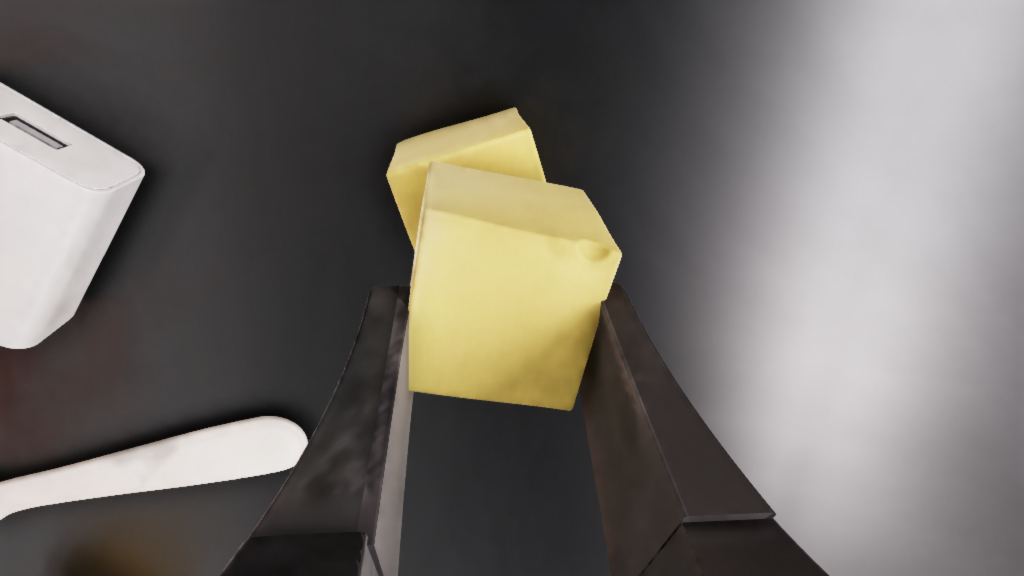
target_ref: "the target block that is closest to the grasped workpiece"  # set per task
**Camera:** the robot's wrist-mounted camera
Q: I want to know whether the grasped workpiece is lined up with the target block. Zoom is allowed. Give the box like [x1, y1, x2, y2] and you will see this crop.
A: [280, 70, 650, 440]
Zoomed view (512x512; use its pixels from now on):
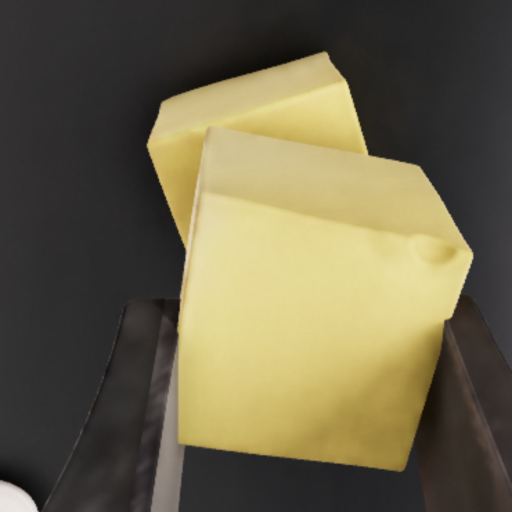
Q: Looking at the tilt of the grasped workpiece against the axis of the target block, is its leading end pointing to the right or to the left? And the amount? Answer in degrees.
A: 0°
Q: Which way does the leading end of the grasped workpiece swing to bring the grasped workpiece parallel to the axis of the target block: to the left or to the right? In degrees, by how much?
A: 0°
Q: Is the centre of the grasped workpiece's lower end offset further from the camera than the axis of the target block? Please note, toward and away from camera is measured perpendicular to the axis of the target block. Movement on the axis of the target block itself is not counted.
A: yes
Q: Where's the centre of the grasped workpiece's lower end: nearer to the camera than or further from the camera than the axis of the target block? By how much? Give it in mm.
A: further, 4 mm
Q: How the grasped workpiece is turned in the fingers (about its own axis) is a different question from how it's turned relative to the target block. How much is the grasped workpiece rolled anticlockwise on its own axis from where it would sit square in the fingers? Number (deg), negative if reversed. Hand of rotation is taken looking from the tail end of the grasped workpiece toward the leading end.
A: -10
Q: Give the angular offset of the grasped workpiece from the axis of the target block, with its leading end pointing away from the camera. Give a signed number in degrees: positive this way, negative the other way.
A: -3
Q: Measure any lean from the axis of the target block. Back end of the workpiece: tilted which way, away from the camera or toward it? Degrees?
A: Away from the camera, 3°
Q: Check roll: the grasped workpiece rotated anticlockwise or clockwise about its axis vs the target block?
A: clockwise
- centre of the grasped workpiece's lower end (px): [295, 247]
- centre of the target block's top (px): [277, 209]
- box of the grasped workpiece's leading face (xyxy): [176, 123, 423, 353]
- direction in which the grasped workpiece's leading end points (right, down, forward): [-0.08, -0.43, 0.90]
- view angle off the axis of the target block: 17°
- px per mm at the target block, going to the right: 6.0
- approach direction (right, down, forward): [-0.07, -0.39, 0.92]
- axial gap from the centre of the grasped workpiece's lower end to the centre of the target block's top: 8 mm
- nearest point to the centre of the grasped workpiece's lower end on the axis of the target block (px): [278, 224]
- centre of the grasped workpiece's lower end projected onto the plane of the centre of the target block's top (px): [293, 231]
